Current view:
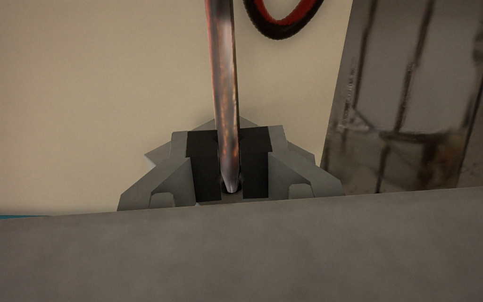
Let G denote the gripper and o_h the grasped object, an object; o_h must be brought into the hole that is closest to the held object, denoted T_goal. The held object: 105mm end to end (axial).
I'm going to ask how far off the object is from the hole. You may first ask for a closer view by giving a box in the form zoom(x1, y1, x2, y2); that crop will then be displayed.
zoom(150, 80, 320, 250)
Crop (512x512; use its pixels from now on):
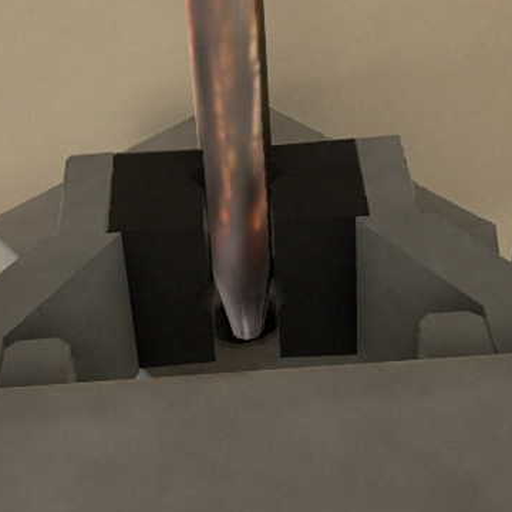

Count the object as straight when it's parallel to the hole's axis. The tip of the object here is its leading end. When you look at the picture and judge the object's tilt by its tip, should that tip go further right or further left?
The tip should go further right.

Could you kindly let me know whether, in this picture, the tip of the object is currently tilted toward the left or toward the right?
The tip is tilted toward the left.

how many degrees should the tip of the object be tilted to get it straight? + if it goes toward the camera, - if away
-3°

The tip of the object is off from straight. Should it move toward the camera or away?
away

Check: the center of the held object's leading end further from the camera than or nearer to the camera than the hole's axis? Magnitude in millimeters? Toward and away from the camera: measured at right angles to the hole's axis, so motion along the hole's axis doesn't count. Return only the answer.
9.7 mm nearer

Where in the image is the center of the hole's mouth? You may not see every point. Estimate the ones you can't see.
(245, 319)

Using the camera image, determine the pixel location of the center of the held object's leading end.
(247, 331)

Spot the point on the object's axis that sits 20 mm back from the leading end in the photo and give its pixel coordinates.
(236, 177)

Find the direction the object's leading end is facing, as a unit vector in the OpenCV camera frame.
[0.05, 0.88, 0.47]

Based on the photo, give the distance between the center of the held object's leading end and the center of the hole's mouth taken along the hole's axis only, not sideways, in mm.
5.4

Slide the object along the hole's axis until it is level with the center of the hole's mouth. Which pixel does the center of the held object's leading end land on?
(257, 366)
